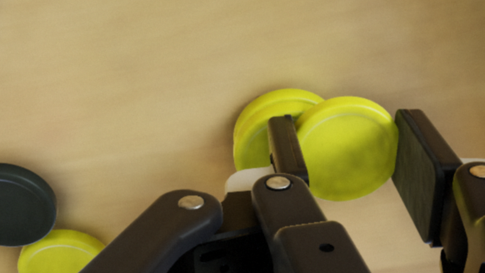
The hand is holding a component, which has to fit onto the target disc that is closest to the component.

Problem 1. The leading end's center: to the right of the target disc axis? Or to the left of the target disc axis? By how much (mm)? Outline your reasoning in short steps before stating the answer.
Leading end at (341, 146), target disc at (288, 157)
Gap along the axis ≈ 1.8 mm
Pushed straight on, it lands at (340, 142)
Its miss has a component of 53.4 px to the right
Scale that way ≈ 3.51 px/mm
Offset = 53.4 / 3.51 = 15.2 mm
Final answer: 15.2 mm right

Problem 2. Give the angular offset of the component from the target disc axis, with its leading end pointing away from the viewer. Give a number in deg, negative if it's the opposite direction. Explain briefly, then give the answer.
If it were straight, the component would be seen about 38° from end-on
It's seen about 32° from end-on
Its tail end leans 38 - 32 = 6° toward the viewer, so its leading end points away from the viewer
Final answer: 6

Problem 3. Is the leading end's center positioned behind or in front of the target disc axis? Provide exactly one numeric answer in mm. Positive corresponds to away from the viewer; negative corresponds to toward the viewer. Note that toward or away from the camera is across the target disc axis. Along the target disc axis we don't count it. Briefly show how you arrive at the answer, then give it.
Leading end at (341, 146), target disc at (288, 157)
Gap along the axis ≈ 1.8 mm
Pushed straight on, it lands at (340, 142)
Its miss has a component of 0.9 px toward the viewer
Scale that way ≈ 2.75 px/mm
Offset = 0.9 / 2.75 = 0.3 mm
Final answer: -0.3
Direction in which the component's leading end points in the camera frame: [-0.02, -0.55, 0.84]
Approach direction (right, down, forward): [-0.06, -0.63, 0.78]
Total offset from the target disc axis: 15.2 mm
